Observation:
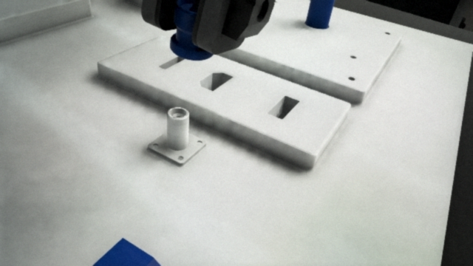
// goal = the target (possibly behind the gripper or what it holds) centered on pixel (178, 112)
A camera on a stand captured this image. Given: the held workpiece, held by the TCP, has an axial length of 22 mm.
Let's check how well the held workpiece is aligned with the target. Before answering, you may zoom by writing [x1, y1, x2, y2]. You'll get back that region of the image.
[80, 0, 280, 200]
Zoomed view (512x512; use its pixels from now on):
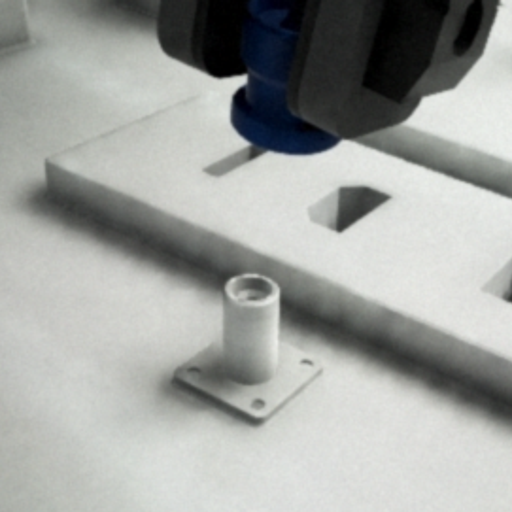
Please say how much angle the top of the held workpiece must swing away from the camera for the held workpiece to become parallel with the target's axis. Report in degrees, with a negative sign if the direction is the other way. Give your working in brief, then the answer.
Lower end at (287, 127)
10 mm back along its center line: (296, 52)
If it were straight, that would be at (290, 49)
The difference has a component of 2.0 px towards the camera
At about 2.98 px/mm, that's 2.0 / 2.98 = 0.7 mm
Its top leans asin(0.7 / 10) = 4° that way, so its lower end points away from the camera
Answer: 4
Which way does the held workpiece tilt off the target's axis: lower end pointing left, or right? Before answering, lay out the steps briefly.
Lower end at (287, 127)
10 mm back along its center line: (296, 52)
If it were straight, that would be at (290, 49)
The difference has a component of 6.2 px right
At about 8.49 px/mm, that's 6.2 / 8.49 = 0.7 mm
Its top leans asin(0.7 / 10) = 4° that way, so its lower end points left
Answer: left
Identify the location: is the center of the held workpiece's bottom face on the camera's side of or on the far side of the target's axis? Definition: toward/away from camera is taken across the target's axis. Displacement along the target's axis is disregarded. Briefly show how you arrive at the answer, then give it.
Lower end at (287, 127), target at (251, 288)
Gap along the axis ≈ 28.5 mm
Pushed straight on, it lands at (279, 313)
Its miss has a component of 24.4 px towards the camera
Scale that way ≈ 3.89 px/mm
Offset = 24.4 / 3.89 = 6.3 mm
Answer: camera's side
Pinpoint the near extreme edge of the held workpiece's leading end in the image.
(287, 156)
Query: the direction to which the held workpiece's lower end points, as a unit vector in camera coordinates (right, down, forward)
[-0.19, 0.76, 0.63]
